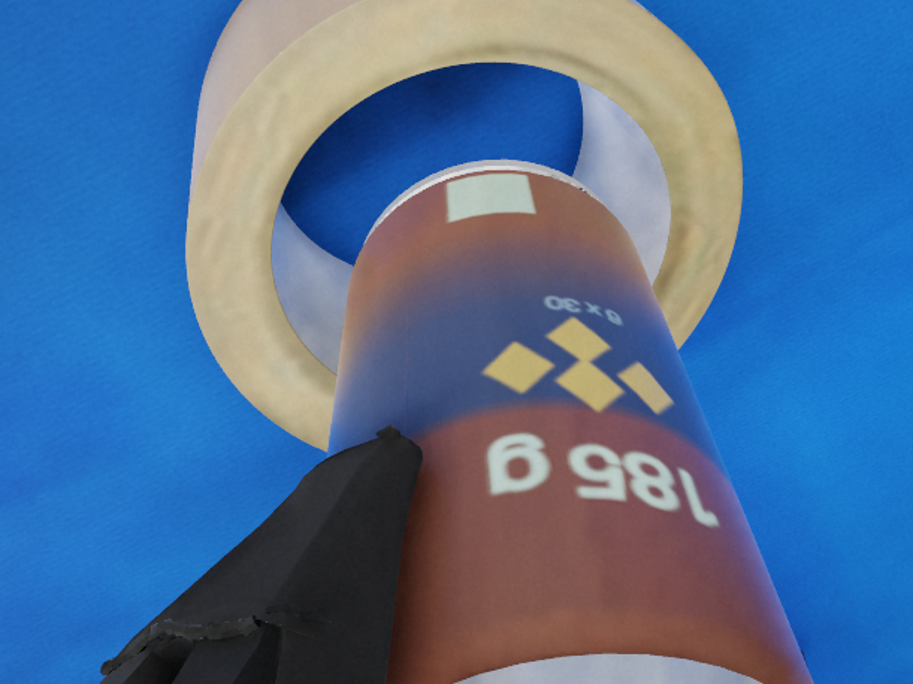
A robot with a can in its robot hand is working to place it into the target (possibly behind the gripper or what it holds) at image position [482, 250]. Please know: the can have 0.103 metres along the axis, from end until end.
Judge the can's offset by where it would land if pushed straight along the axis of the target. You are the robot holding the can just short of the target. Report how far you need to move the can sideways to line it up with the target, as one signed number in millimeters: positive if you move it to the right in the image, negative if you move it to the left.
+1 mm

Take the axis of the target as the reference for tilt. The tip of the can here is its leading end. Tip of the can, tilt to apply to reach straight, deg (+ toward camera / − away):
5°

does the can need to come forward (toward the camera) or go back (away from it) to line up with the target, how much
forward, 1 mm

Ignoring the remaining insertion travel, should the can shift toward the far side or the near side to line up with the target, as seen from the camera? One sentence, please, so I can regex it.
It should shift toward the near side.

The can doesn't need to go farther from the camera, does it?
No, it doesn't.

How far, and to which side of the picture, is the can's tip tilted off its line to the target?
9° to the right
